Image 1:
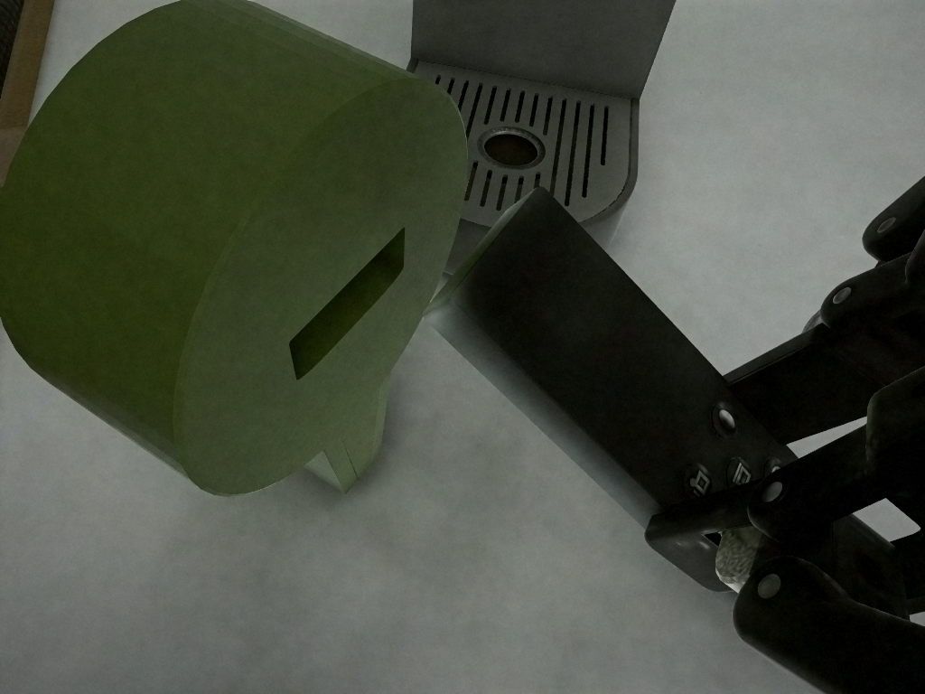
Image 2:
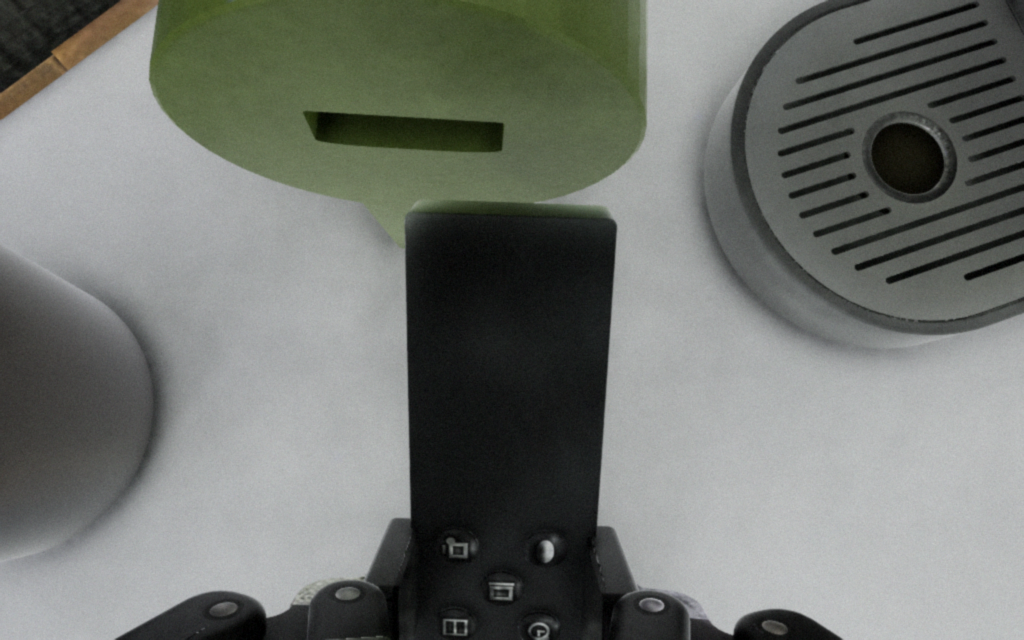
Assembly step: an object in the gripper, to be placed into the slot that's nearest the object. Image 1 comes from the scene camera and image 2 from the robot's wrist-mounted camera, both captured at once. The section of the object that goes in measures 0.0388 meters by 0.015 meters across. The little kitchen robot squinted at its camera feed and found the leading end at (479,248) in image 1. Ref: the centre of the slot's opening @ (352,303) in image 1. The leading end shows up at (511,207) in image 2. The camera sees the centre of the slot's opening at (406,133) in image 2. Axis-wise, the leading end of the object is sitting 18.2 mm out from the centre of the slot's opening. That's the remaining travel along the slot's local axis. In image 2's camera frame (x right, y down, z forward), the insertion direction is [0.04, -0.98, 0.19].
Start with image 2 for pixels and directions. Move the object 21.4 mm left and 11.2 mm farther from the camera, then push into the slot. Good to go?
No. Tilt the object's back end 3 deg left and 30 deg closer to the camera, pivoting on its leading end. Turn it 3 deg clockwise, as seen from its back end. Then make that move, and push it straight in.
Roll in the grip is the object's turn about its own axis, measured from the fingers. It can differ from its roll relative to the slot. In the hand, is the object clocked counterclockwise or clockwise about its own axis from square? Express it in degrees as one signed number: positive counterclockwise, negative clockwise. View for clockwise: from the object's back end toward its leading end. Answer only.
1
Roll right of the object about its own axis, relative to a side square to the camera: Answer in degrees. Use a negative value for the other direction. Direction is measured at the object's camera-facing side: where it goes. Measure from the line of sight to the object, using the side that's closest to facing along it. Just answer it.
-1
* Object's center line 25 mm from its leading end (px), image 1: (557,326)
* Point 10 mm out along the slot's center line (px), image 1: (390,324)
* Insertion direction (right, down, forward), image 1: [-0.85, -0.47, 0.24]
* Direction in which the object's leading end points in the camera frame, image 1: [-0.70, -0.68, -0.22]
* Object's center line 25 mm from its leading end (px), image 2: (508,331)
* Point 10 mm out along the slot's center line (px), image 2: (403,179)
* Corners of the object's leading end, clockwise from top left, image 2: (415,197), (610,203), (618,218), (403,212)
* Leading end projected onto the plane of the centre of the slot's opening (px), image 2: (515,118)
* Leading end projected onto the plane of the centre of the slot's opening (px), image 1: (410,212)
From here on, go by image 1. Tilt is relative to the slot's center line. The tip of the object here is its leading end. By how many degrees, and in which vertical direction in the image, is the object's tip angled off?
16° up
